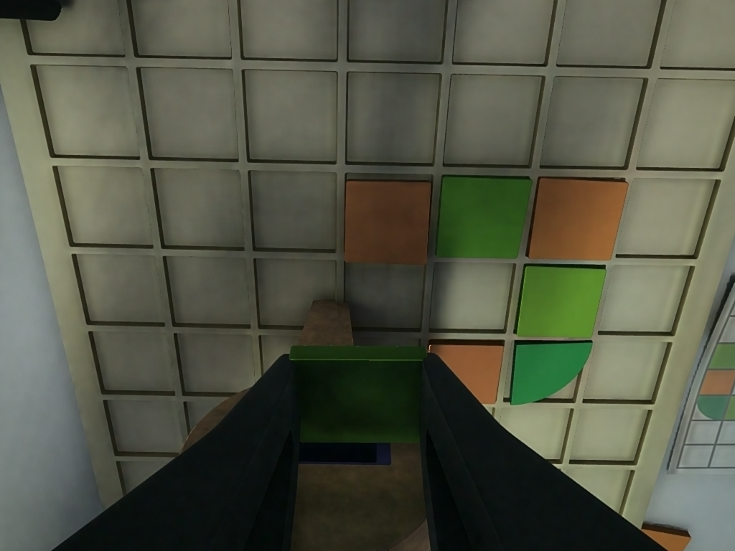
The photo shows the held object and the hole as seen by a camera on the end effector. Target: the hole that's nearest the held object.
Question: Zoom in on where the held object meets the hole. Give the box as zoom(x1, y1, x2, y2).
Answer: zoom(120, 101, 570, 551)
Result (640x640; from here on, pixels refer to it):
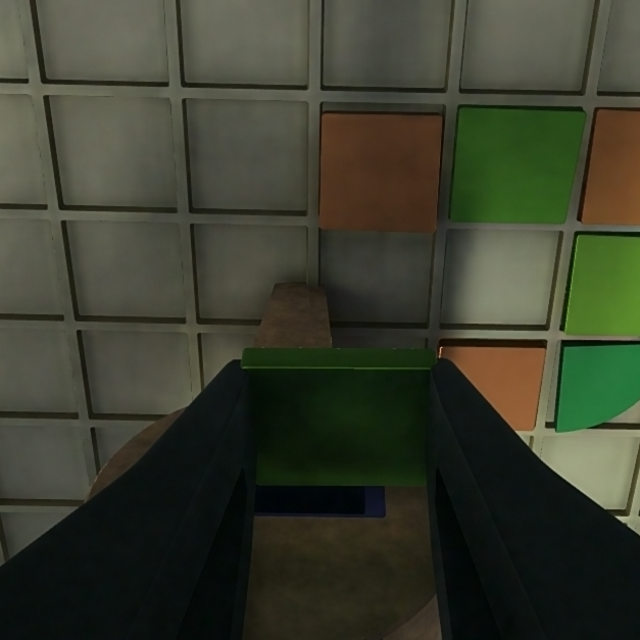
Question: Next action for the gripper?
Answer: Swing the held object's rear end 13° to the far side, pivoting on its leading end. Shift the held object 10.4 mm left and 4.4 mm to the far side. Then slide it straight in.
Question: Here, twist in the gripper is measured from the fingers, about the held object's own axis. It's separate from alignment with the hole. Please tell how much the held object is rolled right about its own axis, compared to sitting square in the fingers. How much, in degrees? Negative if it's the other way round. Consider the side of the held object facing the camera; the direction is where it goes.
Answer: 0
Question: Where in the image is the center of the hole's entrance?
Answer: (274, 497)
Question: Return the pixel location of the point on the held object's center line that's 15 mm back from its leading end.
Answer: (342, 412)
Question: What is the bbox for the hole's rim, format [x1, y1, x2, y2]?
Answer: [179, 482, 365, 514]
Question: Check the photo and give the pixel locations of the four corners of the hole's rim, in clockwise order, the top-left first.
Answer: (187, 482), (365, 484), (365, 514), (179, 511)
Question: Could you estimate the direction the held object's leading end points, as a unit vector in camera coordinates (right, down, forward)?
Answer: [-0.02, 0.77, 0.64]
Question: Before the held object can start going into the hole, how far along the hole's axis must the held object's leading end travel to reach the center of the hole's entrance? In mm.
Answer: 8.1 mm
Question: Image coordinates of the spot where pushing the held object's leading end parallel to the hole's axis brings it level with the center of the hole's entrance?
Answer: (340, 516)
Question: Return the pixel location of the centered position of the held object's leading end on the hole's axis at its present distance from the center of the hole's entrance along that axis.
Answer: (273, 458)
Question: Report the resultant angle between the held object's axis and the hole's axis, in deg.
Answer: 13
